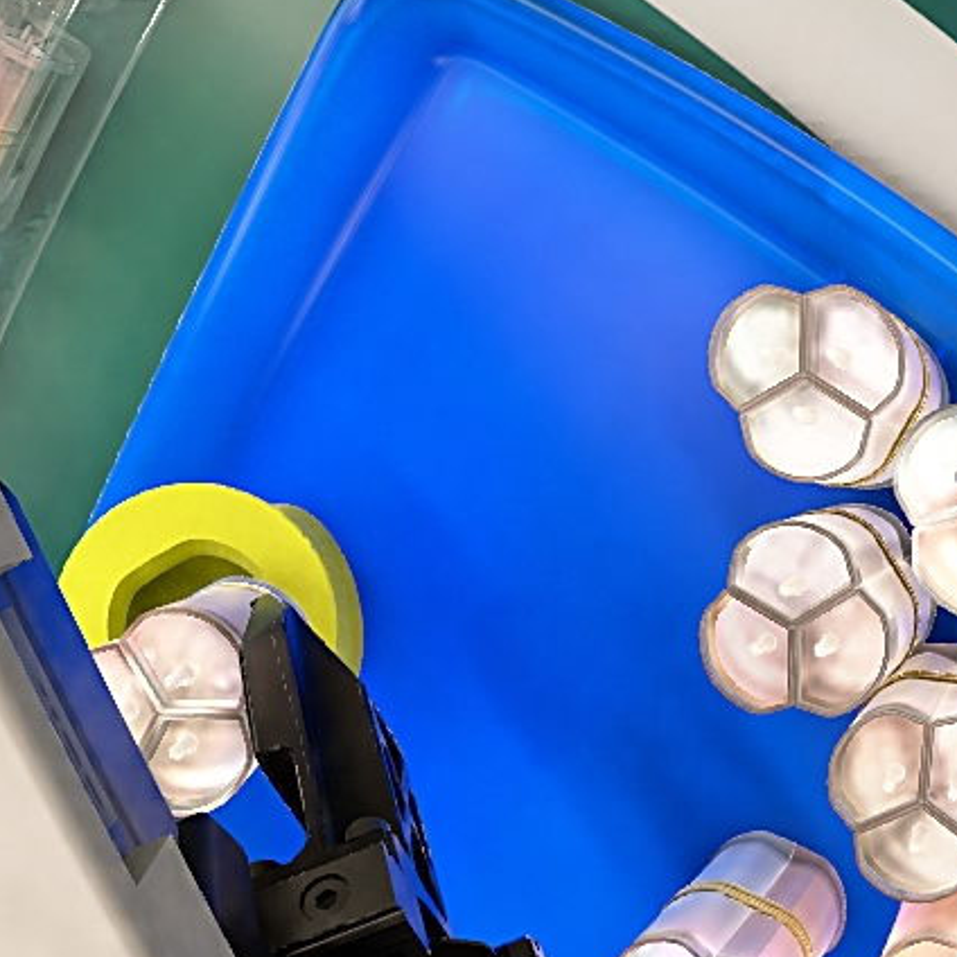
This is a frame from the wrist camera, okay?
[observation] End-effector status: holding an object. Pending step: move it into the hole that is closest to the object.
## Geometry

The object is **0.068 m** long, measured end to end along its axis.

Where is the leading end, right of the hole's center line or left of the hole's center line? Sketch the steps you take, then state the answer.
Leading end at (233, 664), hole at (193, 624)
Gap along the axis ≈ 8.5 mm
Pushed straight in, it lands at (234, 663)
Its miss has a component of 40.7 px right
Scale that way ≈ 4.4 px/mm
Offset = 40.7 / 4.4 = 9.2 mm
Answer: Right

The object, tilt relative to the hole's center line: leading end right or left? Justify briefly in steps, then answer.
Leading end at (233, 664)
50 mm back along its center line: (179, 700)
If it were straight, that would be at (230, 664)
The difference has a component of 51.2 px left
At about 5.76 px/mm, that's 51.2 / 5.76 = 8.9 mm
Its back end leans asin(8.9 / 50) = 10° that way, so its leading end points right
Answer: Right

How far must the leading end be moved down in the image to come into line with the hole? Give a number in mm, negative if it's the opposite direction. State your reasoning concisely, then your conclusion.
Leading end at (233, 664), hole at (193, 624)
Gap along the axis ≈ 8.5 mm
Pushed straight in, it lands at (234, 663)
Its miss has a component of 39.2 px down in the image
Scale that way ≈ 4.4 px/mm
Offset = 39.2 / 4.4 = 8.9 mm
Answer: -8.9

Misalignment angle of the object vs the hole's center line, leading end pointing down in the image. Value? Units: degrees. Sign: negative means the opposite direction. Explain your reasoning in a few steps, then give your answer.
Leading end at (233, 664)
50 mm back along its center line: (179, 700)
If it were straight, that would be at (230, 664)
The difference has a component of 35.7 px down in the image
At about 5.77 px/mm, that's 35.7 / 5.77 = 6.2 mm
Its back end leans asin(6.2 / 50) = 7° that way, so its leading end points up in the image
Answer: -7

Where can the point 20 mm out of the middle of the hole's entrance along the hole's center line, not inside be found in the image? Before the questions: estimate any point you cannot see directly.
(188, 621)

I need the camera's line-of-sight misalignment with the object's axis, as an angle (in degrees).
13°

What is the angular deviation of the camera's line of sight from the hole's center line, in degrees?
3°

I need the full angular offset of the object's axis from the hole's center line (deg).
12°
